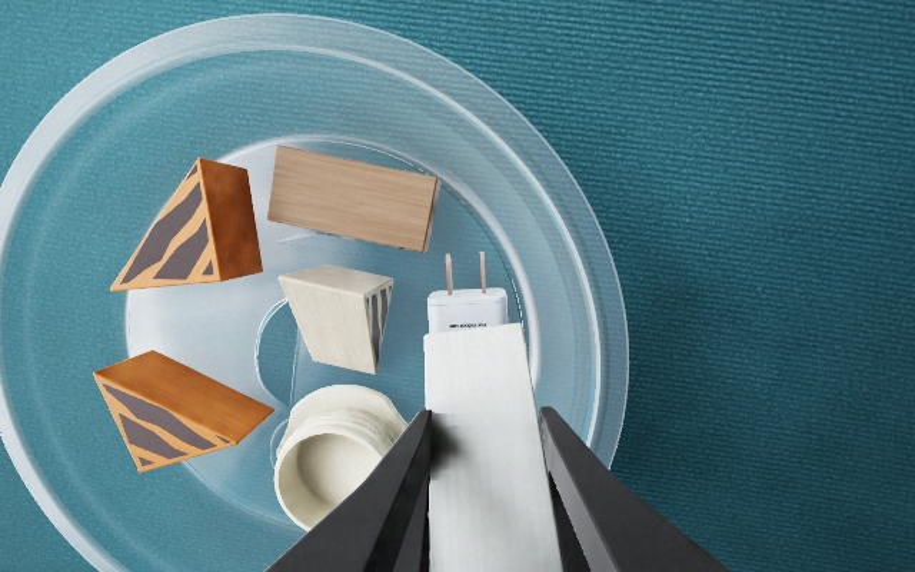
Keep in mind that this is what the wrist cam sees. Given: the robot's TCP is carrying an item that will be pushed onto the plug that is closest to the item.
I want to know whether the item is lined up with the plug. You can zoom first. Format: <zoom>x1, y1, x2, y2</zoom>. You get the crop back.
<zoom>360, 212, 720, 572</zoom>
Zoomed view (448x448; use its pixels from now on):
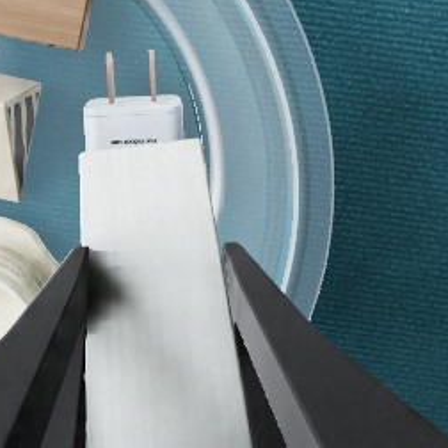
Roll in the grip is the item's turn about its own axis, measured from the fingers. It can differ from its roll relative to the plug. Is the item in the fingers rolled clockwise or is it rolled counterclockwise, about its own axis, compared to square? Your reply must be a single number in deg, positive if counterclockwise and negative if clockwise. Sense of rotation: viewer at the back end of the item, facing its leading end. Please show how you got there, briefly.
Across its leading end, its midline runs from (93, 234) to (210, 221)
Square in the fingers, that would run from (93, 230) to (211, 226)
So it's rolled about 5° counterclockwise
Answer: +5
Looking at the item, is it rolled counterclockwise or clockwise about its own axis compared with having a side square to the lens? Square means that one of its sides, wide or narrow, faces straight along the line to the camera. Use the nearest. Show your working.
Across its leading end, its midline runs from (93, 234) to (210, 221)
Square to the camera, that would run from (92, 228) to (211, 228)
So it's rolled about 7° counterclockwise
Answer: Counterclockwise
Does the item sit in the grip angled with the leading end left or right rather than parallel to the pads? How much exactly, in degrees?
0°
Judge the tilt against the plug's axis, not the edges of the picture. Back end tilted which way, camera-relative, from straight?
Away from the camera.
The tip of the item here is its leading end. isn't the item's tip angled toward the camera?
yes
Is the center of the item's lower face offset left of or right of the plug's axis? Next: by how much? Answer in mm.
Right, 4.6 mm
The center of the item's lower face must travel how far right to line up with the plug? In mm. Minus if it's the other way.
-4.6
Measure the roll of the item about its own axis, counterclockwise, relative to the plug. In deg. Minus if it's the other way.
+5
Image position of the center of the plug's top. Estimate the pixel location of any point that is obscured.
(135, 180)
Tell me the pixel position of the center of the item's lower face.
(151, 228)
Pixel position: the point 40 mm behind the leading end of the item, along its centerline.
(153, 350)
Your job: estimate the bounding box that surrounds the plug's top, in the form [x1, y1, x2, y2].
[85, 104, 184, 251]
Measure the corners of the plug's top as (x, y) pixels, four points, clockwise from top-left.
(85, 108), (177, 104), (184, 248), (96, 251)
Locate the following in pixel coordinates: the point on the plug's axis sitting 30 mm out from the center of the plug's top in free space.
(132, 221)
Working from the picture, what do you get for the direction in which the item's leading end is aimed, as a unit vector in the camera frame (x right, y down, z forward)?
[0.05, -0.22, 0.97]
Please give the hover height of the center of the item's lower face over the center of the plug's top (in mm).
28.8 mm
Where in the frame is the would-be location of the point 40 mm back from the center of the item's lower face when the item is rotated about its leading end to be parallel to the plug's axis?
(152, 334)
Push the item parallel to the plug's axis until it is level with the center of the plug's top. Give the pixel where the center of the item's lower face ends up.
(151, 187)
